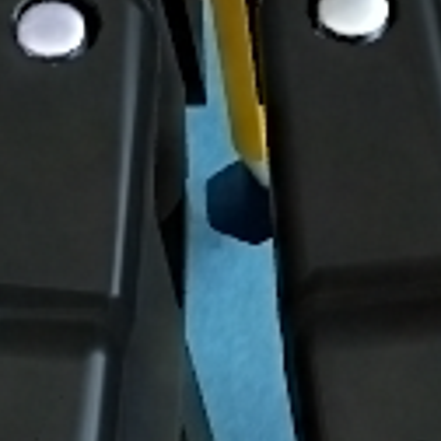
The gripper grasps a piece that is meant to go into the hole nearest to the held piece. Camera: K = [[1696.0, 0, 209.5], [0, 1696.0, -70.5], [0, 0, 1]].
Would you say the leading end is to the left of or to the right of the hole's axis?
Right
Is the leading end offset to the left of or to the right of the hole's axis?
Right
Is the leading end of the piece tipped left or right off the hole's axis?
Right
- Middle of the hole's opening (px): (251, 199)
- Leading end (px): (269, 189)
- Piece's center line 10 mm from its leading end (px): (264, 150)
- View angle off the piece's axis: 27 degrees
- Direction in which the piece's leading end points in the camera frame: [0.09, 0.59, 0.81]
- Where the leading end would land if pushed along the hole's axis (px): (269, 200)
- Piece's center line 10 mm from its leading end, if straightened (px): (269, 149)
